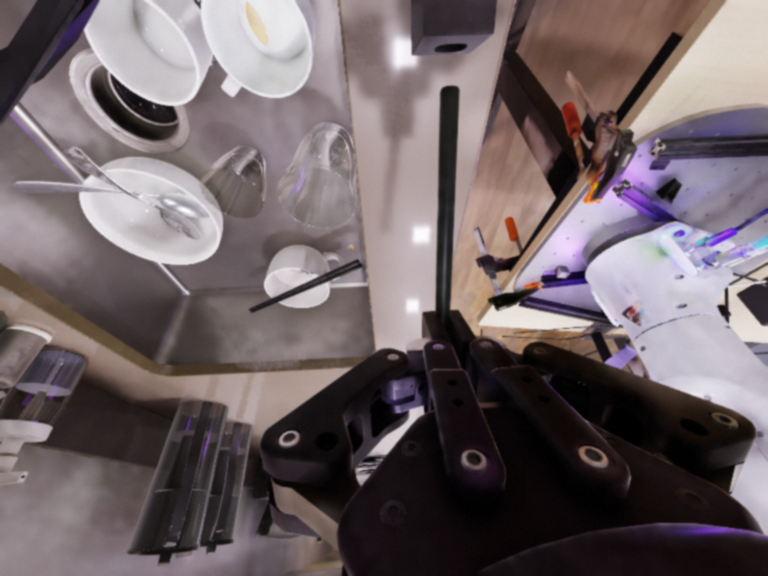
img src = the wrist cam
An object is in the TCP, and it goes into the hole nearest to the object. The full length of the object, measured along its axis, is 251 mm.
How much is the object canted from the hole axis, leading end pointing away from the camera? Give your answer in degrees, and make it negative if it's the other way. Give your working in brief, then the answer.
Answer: If it were straight, the object would be seen about 83° from end-on
It's seen about 76° from end-on
Its rear end leans 83 - 76 = 7° toward the camera, so its leading end points away from the camera
So: 7
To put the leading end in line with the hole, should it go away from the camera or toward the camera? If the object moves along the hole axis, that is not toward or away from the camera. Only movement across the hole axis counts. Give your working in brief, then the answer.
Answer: Leading end at [449, 87], hole at [450, 48]
Gap along the axis ≈ 14.6 mm
Pushed straight in, it lands at [451, 42]
Its miss has a component of 5.5 px toward the camera
Scale that way ≈ 0.66 px/mm
Offset = 5.5 / 0.66 = 8.3 mm
So: Away
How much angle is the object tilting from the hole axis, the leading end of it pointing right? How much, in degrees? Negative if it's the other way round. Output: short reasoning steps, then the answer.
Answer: Leading end at [449, 87]
50 mm back along its center line: [445, 213]
If it were straight, that would be at [444, 211]
The difference has a component of 1.0 px right
At about 2.2 px/mm, that's 1.0 / 2.2 = 0.5 mm
Its rear end leans asin(0.5 / 50) = 1° that way, so its leading end points left
So: -1
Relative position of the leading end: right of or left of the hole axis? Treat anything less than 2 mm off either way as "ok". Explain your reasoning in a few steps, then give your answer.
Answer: Leading end at [449, 87], hole at [450, 48]
Gap along the axis ≈ 14.6 mm
Pushed straight in, it lands at [451, 42]
Its miss has a component of 0.7 px right
Scale that way ≈ 2.58 px/mm
Offset = 0.7 / 2.58 = 0.3 mm
So: ok
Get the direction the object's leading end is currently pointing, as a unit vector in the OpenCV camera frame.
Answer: [-0.03, -0.95, -0.31]
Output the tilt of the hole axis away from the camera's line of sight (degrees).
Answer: 78
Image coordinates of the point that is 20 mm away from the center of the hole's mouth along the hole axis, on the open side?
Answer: [448, 104]
